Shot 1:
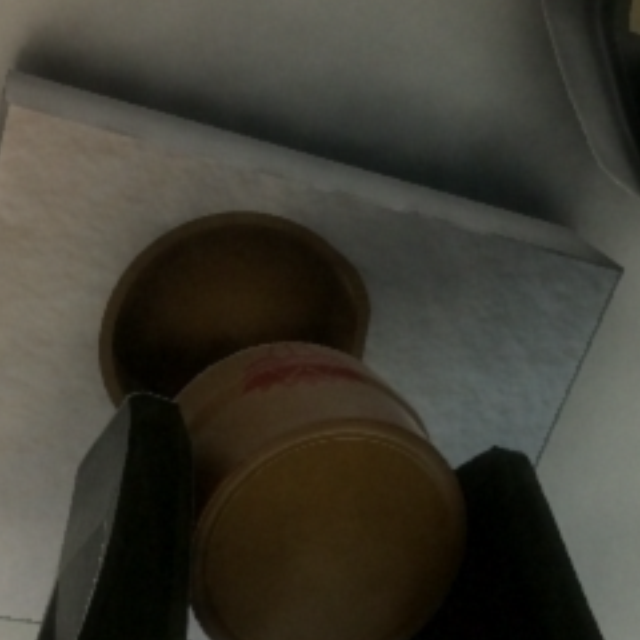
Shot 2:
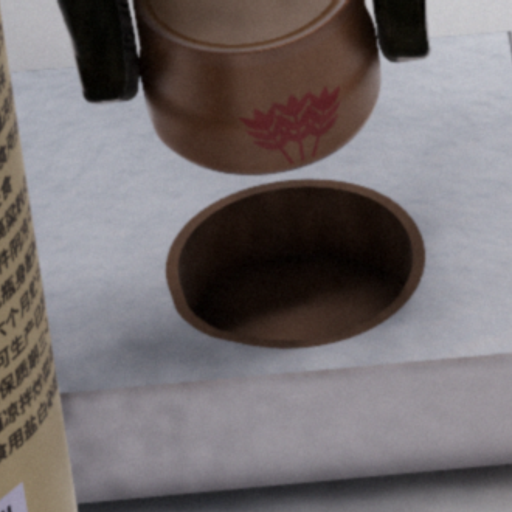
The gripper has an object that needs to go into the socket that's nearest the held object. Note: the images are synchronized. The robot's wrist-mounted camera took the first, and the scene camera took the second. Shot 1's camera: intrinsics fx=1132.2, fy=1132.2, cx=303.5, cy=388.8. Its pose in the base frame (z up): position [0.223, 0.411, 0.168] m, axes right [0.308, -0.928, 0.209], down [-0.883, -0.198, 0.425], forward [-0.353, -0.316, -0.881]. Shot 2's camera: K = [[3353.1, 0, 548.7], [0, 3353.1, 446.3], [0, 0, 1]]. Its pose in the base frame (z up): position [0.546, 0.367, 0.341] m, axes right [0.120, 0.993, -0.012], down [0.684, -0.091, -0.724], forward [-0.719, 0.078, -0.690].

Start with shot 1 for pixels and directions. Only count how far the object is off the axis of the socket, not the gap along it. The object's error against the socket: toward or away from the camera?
Away
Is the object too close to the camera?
No.
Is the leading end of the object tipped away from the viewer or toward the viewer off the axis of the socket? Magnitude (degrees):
1° away
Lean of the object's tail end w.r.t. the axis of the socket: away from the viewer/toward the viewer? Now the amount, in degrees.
1° toward
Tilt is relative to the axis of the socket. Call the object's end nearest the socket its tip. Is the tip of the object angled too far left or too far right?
Too far left
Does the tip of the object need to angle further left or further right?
Further right
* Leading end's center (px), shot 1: (276,466)
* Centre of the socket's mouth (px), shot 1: (237,342)
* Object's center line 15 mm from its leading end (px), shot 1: (312,523)
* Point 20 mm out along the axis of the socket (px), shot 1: (262,403)
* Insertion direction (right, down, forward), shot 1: [-0.21, -0.43, 0.88]
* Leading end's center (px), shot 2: (264,97)
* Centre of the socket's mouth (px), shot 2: (294,261)
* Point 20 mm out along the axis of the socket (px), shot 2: (285,155)
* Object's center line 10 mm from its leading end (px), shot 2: (255,44)
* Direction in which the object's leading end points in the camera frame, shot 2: [0.06, 0.66, 0.75]
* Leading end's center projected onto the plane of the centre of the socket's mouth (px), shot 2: (277,241)
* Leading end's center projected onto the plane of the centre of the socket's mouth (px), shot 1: (241,376)
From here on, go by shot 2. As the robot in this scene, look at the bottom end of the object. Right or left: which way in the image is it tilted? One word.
right
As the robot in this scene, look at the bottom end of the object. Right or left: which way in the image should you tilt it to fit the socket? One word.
left
